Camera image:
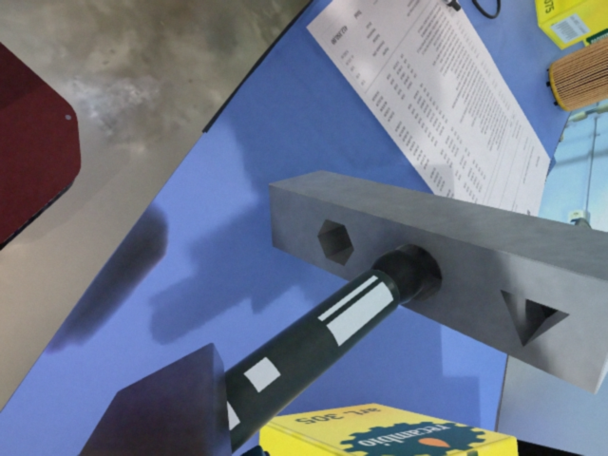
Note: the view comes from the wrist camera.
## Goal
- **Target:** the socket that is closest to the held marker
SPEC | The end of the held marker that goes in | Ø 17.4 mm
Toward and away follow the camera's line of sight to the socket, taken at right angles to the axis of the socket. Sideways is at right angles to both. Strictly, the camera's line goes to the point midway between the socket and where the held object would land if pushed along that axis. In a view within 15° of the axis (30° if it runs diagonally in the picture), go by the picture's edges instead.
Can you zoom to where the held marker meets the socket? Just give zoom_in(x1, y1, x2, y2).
zoom_in(250, 160, 500, 410)
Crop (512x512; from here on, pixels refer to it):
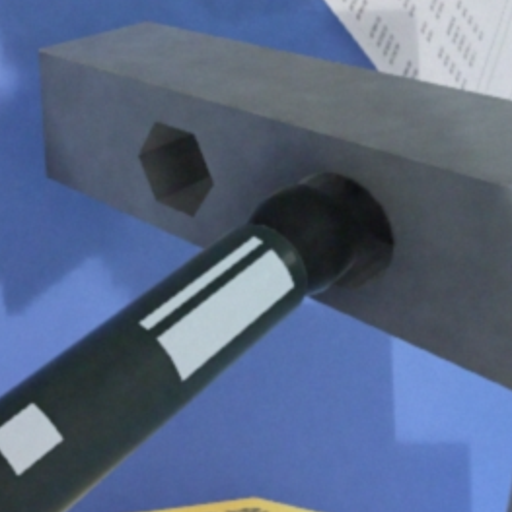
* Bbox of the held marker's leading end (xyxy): [278, 182, 360, 267]
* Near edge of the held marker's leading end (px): (348, 207)
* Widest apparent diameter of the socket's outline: 126 px
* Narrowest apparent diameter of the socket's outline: 95 px
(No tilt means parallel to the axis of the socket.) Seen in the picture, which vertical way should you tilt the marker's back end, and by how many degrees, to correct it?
Up, 6°
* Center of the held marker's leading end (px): (317, 225)
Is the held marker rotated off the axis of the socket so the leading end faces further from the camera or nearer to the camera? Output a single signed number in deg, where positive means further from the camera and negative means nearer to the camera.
-5
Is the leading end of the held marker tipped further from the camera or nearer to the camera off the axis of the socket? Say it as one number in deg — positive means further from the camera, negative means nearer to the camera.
-5
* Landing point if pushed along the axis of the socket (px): (329, 218)
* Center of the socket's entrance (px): (336, 230)
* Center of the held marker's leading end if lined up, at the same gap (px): (324, 238)
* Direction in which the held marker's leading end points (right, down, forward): [0.71, -0.39, 0.58]
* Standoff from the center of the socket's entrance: 3.6 mm
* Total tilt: 7 degrees
